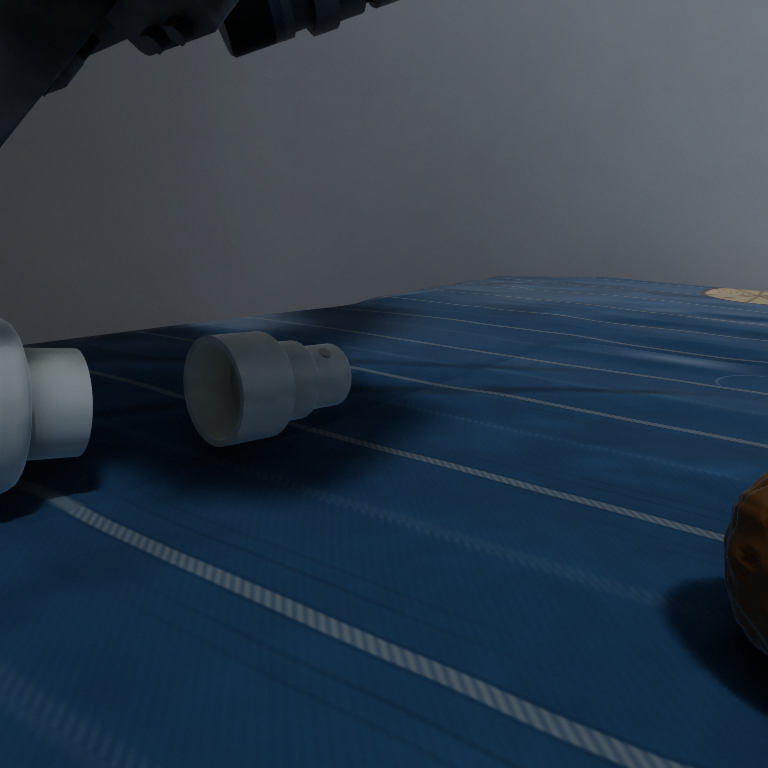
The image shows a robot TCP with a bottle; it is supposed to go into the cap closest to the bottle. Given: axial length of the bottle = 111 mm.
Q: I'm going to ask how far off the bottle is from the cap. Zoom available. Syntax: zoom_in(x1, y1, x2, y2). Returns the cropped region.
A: zoom_in(0, 210, 310, 520)
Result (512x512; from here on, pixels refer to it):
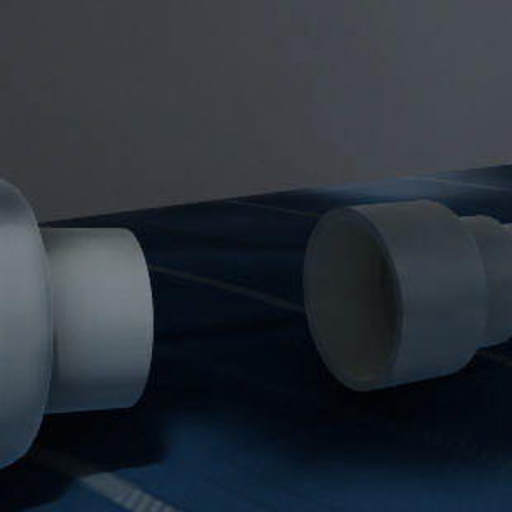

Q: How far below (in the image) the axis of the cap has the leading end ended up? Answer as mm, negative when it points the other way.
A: -2

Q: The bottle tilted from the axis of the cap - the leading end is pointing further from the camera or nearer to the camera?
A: Nearer

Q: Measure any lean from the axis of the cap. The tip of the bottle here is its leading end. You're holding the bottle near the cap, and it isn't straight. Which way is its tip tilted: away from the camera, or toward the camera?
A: toward

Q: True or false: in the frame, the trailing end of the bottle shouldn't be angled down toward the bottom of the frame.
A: False

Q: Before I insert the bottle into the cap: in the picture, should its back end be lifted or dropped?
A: Dropped

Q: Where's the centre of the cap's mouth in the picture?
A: (350, 299)

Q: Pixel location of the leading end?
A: (124, 317)

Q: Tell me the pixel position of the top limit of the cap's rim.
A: (338, 217)

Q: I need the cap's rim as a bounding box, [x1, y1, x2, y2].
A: [308, 217, 396, 381]

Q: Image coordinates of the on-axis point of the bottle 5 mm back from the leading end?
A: (77, 319)

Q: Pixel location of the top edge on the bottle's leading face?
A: (120, 229)

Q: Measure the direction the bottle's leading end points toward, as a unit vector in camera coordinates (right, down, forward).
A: [0.78, -0.02, 0.63]

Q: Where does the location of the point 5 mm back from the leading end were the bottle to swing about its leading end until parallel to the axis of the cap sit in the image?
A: (79, 323)

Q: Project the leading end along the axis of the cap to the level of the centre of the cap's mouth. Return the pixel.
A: (351, 287)
